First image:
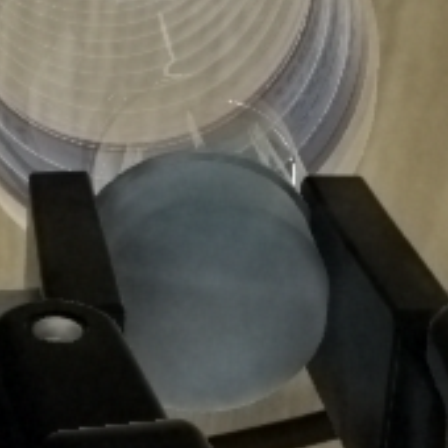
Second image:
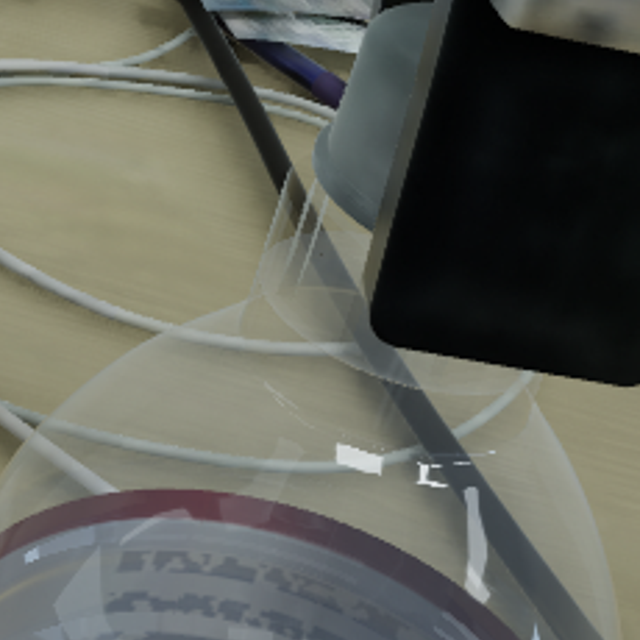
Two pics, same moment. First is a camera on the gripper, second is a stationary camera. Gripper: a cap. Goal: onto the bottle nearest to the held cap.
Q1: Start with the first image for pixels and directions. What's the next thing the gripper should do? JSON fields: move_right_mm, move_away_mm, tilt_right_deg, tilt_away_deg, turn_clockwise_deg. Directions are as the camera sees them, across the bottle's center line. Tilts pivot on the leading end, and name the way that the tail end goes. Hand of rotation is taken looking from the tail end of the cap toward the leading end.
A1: {"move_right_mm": 3.3, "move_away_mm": -2.1, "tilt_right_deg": -1, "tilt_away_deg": 0, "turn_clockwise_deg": 0}
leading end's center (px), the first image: [193, 259]
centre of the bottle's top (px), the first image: [211, 224]
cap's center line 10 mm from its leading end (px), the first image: [207, 304]
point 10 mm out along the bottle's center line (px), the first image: [225, 266]
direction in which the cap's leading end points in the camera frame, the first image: [0.00, -0.39, 0.92]
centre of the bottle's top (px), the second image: [435, 217]
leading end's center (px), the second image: [486, 207]
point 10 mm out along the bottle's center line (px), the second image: [473, 108]
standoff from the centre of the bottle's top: 3.0 mm
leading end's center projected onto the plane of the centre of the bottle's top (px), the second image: [474, 240]
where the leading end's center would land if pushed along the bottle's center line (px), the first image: [189, 246]
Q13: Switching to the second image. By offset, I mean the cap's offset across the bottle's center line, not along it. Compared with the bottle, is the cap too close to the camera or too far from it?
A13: Too close
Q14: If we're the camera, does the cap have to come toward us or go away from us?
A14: away from us
